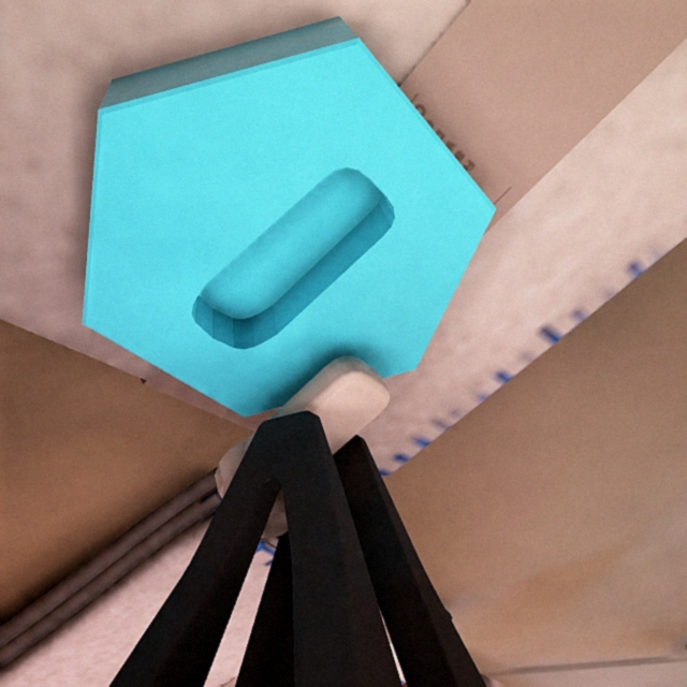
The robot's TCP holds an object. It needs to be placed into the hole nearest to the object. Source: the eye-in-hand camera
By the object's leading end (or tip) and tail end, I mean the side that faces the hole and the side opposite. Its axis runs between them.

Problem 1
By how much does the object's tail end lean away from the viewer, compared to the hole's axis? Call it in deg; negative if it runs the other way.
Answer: 1

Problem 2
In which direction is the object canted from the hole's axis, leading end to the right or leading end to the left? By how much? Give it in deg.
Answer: left, 8°

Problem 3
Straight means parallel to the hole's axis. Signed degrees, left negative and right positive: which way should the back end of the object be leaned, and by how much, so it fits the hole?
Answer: -8°

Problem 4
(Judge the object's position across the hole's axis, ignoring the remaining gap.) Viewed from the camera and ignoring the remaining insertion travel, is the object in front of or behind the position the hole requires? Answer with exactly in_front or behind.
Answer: behind

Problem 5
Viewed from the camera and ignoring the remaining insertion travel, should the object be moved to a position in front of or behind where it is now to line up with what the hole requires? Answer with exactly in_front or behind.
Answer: in_front
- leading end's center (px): (295, 425)
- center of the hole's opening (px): (290, 267)
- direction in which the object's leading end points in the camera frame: [-0.31, -0.60, 0.74]
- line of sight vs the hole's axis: 32°
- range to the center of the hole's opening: 12.0 cm
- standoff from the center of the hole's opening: 5.8 mm
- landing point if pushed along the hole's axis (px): (292, 407)
